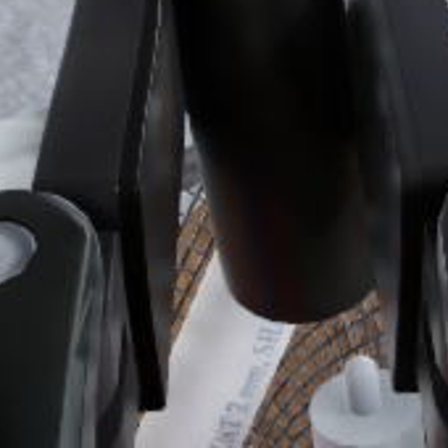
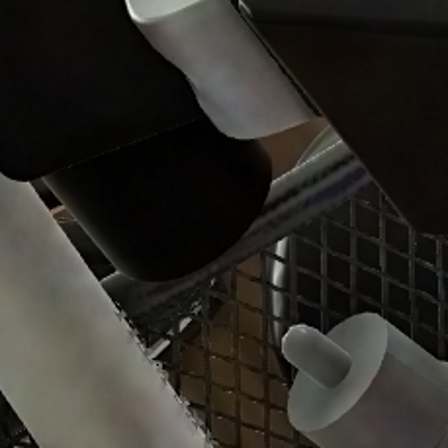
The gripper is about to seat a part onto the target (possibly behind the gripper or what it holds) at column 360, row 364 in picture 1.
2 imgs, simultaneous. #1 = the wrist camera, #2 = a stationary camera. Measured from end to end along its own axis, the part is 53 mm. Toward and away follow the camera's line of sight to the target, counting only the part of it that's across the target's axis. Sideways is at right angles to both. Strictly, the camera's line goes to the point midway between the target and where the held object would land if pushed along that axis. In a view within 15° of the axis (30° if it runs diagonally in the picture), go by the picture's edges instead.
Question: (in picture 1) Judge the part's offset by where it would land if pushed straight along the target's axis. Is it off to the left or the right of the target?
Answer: left
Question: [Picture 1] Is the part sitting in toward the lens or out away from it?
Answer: in
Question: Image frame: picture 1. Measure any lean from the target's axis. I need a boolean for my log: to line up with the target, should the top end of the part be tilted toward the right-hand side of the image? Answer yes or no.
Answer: yes
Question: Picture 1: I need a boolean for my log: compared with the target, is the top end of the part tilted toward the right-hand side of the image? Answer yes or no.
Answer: no
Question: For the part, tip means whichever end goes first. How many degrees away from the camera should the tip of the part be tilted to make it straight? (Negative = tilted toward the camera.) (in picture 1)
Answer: 5°
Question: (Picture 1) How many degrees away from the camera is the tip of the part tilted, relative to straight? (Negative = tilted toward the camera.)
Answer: -5°
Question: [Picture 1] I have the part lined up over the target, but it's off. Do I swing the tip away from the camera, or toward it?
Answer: Away from the camera.
